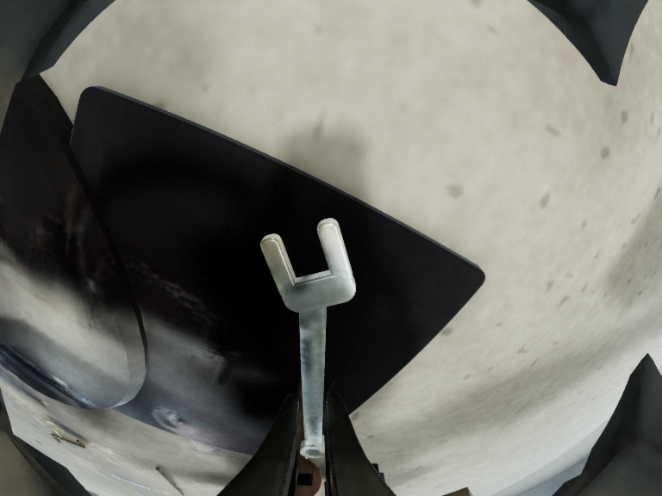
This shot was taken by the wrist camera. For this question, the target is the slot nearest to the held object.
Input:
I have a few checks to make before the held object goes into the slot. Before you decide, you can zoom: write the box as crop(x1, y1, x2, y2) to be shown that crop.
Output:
crop(260, 396, 360, 496)
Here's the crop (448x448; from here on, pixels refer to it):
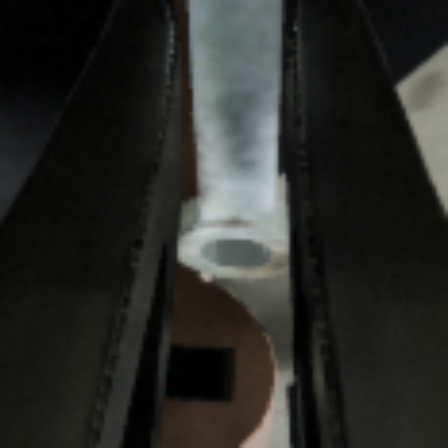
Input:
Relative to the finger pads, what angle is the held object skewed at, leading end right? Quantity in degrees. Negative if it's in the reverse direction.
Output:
0.2
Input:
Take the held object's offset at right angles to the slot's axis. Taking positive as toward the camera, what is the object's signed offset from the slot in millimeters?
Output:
-8.6 mm
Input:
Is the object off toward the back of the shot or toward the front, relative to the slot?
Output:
Toward the back
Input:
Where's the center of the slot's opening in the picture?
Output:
(156, 370)
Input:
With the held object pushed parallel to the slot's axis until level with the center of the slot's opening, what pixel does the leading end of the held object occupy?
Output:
(238, 295)
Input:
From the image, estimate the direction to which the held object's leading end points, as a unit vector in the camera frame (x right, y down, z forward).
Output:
[-0.03, 0.91, 0.40]
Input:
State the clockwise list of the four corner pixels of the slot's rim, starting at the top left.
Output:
(93, 342), (224, 351), (221, 398), (88, 388)
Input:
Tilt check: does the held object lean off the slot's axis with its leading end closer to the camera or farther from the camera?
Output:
Closer
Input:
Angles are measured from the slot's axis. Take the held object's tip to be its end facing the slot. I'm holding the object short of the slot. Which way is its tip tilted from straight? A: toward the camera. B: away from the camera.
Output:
A
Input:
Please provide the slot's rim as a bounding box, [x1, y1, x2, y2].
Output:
[88, 342, 224, 398]
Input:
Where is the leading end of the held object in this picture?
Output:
(238, 262)
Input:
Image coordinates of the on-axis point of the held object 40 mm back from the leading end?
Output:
(235, 52)
